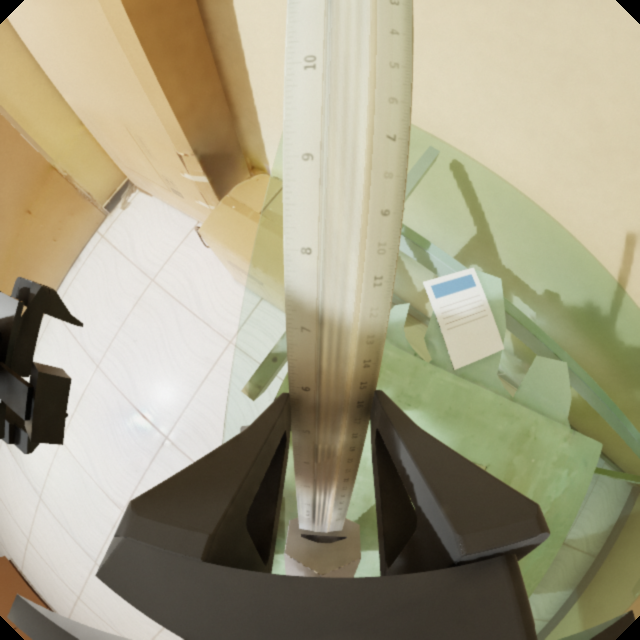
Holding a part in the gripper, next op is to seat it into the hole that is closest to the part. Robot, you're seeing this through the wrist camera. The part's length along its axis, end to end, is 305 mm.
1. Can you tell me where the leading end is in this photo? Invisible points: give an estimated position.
[320, 530]
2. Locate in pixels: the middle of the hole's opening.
[323, 539]
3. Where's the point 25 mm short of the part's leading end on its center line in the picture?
[321, 519]
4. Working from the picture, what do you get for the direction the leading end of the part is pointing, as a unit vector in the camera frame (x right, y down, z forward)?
[-0.03, 0.86, 0.52]
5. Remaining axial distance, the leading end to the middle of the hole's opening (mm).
14.7 mm
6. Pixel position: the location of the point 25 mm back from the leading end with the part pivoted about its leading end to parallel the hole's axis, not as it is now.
[322, 512]
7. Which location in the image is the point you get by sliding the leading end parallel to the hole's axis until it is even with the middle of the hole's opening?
[319, 539]
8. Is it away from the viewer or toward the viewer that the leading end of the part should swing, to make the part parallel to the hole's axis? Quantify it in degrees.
12 degrees toward
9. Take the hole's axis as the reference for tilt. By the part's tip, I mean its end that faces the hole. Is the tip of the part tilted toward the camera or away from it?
away
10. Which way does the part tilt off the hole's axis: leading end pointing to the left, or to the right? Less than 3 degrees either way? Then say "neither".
neither
